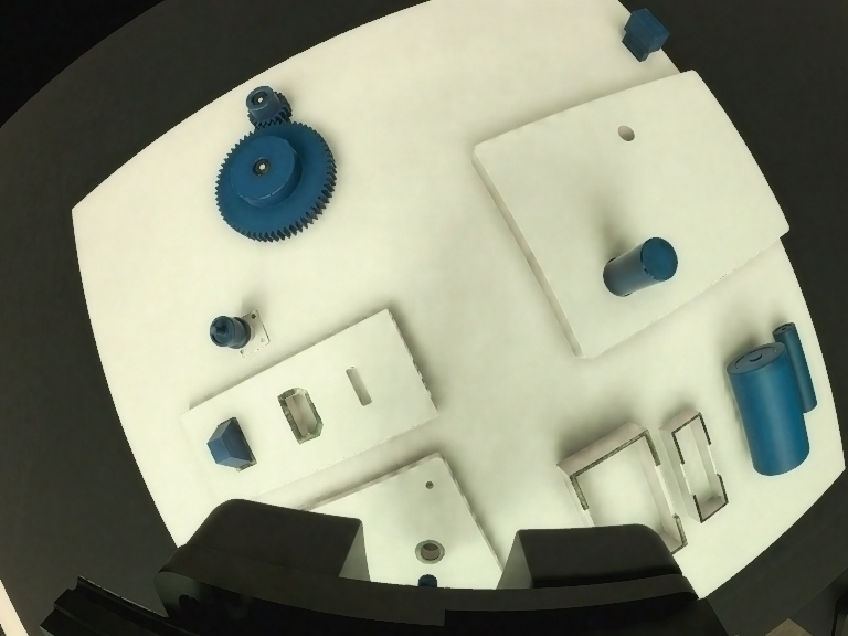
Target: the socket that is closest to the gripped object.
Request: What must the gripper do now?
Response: Swing the gripped object's tail end 4° away from the camera, pivoting on its leading end. Shift the gripped object 8 mm towards the camera. Then slide it straight in.
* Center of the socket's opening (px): (430, 552)
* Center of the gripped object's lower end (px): (427, 581)
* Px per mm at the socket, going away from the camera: 1.9
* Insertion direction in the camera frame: [0.05, 0.09, 0.99]
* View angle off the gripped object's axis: 27°
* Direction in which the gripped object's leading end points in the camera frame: [0.04, 0.16, 0.99]
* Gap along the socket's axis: 14 mm
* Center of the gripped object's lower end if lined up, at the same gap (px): (429, 567)
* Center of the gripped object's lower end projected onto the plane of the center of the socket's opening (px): (429, 566)
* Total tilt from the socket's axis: 4°
